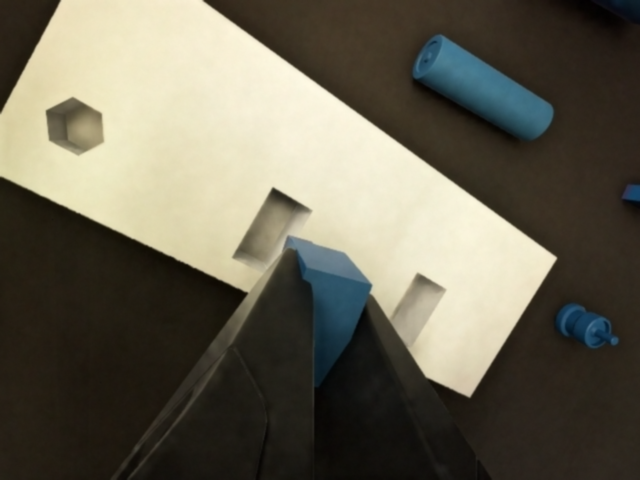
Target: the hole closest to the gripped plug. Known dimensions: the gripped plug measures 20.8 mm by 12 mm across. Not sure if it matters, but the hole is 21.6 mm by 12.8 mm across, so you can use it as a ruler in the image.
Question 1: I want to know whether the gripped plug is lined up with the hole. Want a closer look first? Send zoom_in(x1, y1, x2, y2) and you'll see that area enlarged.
zoom_in(140, 130, 410, 400)
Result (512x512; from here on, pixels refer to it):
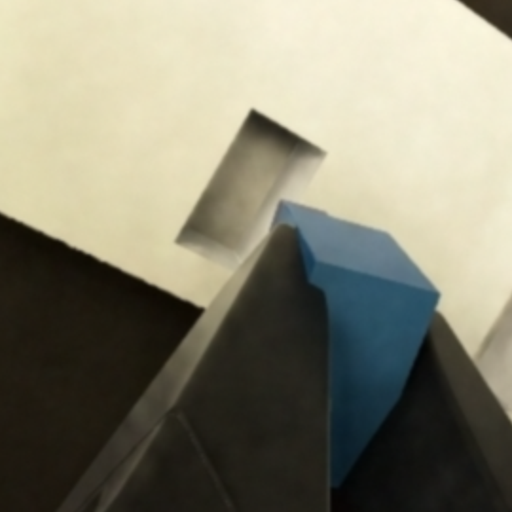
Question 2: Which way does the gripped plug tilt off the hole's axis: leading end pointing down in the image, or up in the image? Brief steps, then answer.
Leading end at (289, 270)
20 mm back along its center line: (323, 347)
If it were straight, that would be at (336, 332)
The difference has a component of 14.1 px down in the image
At about 9.69 px/mm, that's 14.1 / 9.69 = 1.5 mm
Its back end leans asin(1.5 / 20) = 4° that way, so its leading end points up in the image
Answer: Up
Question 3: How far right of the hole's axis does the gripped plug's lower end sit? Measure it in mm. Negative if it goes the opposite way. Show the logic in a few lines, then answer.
Leading end at (289, 270), hole at (251, 196)
Gap along the axis ≈ 20.2 mm
Pushed straight in, it lands at (257, 228)
Its miss has a component of 4.3 px right
Scale that way ≈ 6.98 px/mm
Offset = 4.3 / 6.98 = 0.6 mm
Answer: 0.6
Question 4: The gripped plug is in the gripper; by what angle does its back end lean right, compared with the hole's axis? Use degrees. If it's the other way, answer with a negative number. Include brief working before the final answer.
Leading end at (289, 270)
20 mm back along its center line: (323, 347)
If it were straight, that would be at (336, 332)
The difference has a component of 12.4 px left
At about 10.06 px/mm, that's 12.4 / 10.06 = 1.2 mm
Its back end leans asin(1.2 / 20) = 3° that way, so its leading end points right
Answer: -3
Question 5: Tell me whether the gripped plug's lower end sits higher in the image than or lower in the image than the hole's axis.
Lower
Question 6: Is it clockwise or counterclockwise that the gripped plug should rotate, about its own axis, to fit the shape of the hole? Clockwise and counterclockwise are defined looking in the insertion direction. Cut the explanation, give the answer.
Clockwise
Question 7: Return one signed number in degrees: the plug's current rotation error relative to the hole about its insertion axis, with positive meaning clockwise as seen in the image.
-13
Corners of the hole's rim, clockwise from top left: (251, 107), (327, 152), (252, 281), (173, 242)
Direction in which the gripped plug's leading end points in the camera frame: [-0.23, -0.30, 0.93]
